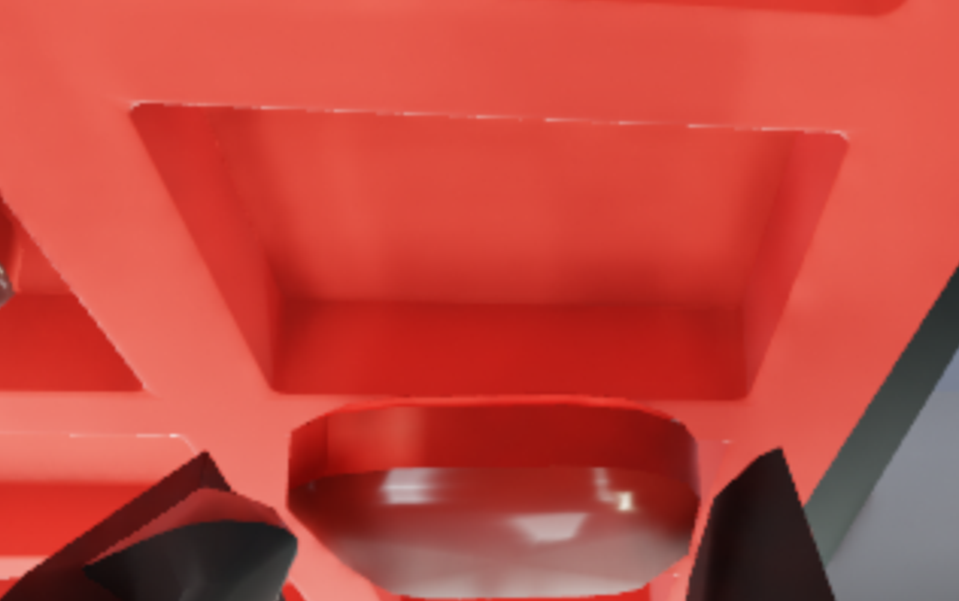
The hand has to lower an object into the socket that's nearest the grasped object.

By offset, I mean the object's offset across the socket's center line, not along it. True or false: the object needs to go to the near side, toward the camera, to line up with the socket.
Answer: True

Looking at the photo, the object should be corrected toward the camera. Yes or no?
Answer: Yes

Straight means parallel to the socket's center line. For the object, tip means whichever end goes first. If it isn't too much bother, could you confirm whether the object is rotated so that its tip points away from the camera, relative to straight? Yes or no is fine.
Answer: No
